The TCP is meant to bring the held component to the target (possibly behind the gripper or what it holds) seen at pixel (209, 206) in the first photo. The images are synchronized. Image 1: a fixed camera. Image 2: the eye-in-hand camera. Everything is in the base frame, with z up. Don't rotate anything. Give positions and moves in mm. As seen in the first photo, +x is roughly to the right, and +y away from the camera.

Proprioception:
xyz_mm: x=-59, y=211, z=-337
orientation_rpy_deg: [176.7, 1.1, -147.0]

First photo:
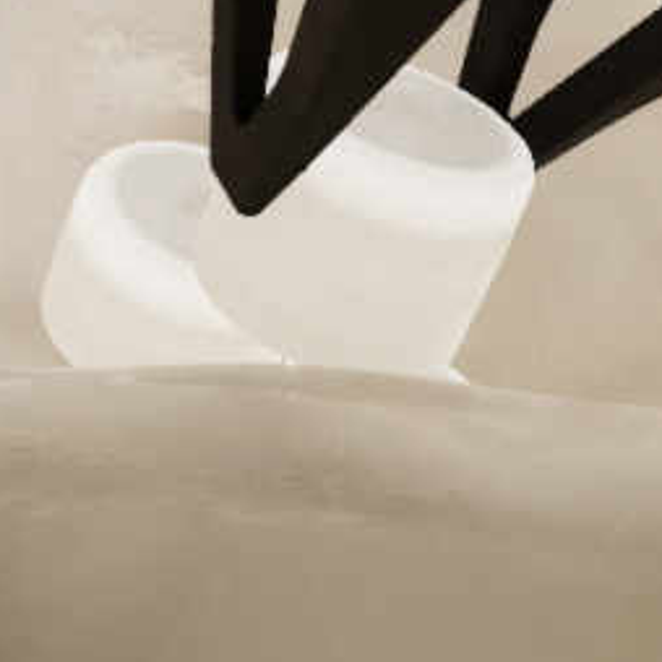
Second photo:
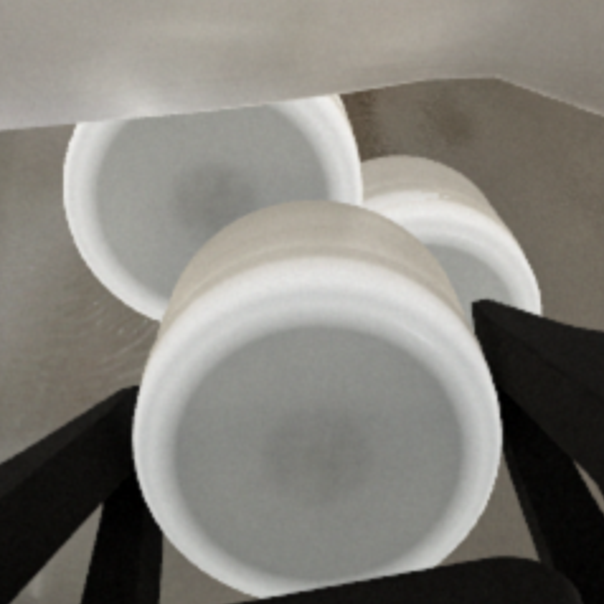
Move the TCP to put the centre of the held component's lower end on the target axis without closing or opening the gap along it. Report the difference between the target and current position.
x=-26, y=18, z=0
